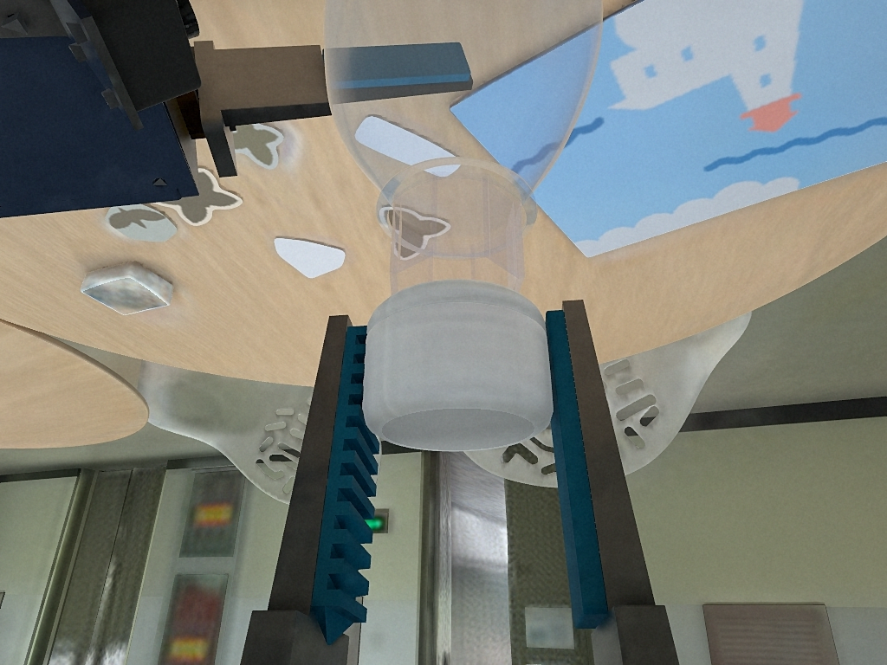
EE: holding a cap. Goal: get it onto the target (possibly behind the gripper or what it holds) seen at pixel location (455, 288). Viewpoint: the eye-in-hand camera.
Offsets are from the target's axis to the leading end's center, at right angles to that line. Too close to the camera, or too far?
Too close.
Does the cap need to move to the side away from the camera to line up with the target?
Yes
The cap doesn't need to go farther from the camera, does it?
Yes, it does.
